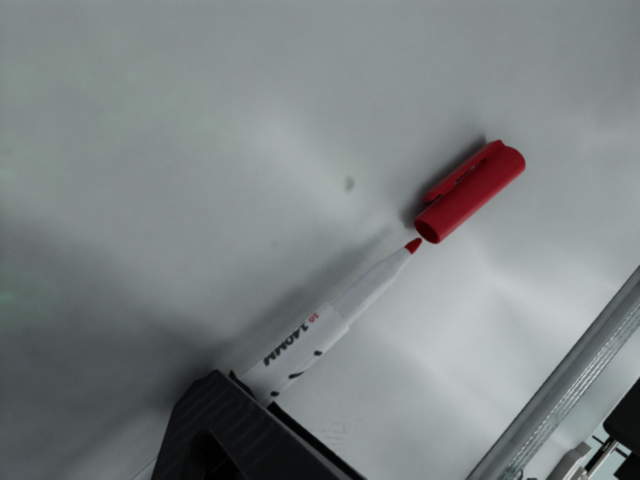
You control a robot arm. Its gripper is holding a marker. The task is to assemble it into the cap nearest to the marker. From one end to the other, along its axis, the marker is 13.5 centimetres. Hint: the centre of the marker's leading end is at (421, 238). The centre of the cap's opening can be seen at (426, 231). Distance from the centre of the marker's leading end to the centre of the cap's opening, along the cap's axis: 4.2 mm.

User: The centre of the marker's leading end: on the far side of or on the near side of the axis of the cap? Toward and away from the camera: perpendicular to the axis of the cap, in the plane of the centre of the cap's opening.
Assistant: near side

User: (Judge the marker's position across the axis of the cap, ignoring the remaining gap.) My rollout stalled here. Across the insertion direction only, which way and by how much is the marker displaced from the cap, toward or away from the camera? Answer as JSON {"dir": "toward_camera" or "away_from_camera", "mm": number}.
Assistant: {"dir": "toward_camera", "mm": 2.9}

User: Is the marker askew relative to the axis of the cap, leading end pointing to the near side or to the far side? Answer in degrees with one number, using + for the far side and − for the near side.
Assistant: 2

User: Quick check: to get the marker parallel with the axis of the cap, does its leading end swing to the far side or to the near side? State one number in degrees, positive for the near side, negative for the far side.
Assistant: 2

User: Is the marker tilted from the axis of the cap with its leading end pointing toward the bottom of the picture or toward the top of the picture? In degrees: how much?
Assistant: 2 degrees up

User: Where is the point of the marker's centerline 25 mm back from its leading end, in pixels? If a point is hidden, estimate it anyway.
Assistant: (363, 291)

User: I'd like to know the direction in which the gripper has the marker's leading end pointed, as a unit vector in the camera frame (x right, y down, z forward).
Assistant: [0.75, -0.63, 0.19]

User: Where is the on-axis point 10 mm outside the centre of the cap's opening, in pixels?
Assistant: (403, 250)

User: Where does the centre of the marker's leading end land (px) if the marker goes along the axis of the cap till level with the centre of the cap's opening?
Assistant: (430, 230)
